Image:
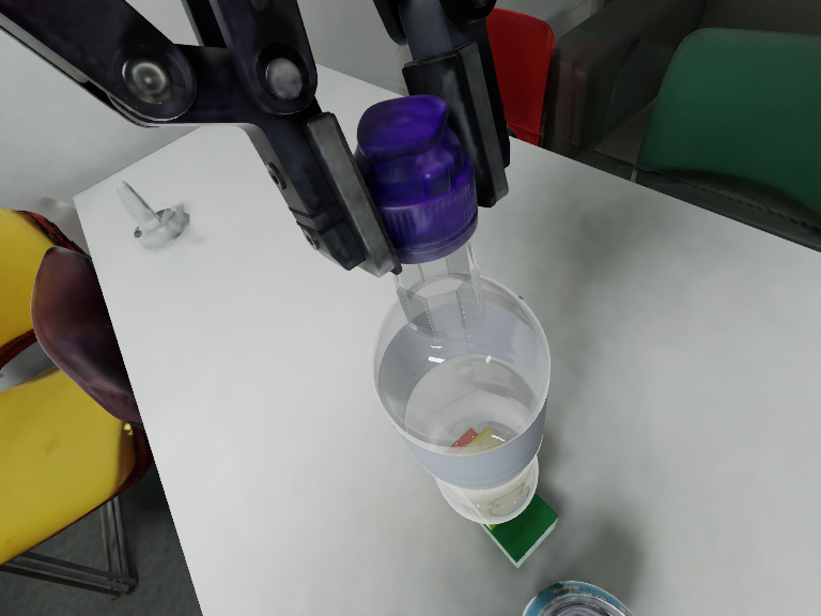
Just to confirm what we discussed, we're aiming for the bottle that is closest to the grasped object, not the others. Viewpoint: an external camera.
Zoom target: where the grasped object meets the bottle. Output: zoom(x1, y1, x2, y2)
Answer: zoom(250, 70, 530, 350)
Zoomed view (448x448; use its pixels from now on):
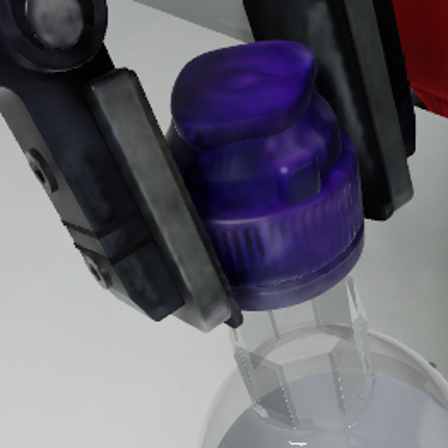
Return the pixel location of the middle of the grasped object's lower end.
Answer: (268, 246)
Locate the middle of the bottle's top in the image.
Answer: (293, 312)
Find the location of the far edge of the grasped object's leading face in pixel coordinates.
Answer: (255, 194)
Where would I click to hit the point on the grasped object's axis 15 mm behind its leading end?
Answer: (253, 167)
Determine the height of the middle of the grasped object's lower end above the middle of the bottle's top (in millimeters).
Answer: 14.9 mm
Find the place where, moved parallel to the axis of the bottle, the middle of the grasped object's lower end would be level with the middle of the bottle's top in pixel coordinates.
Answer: (285, 306)
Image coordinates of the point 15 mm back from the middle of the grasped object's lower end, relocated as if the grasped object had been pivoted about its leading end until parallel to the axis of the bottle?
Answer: (248, 171)
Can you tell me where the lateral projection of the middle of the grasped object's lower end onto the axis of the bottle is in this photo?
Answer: (278, 252)
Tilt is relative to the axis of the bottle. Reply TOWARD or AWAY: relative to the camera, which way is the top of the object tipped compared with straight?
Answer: AWAY
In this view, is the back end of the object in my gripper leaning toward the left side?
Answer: No
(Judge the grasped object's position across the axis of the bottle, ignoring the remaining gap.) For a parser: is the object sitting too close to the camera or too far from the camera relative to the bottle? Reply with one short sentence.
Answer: It is too far from the camera.
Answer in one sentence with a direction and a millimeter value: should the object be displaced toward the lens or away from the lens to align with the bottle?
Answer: It should be displaced 2.3 mm toward the lens.
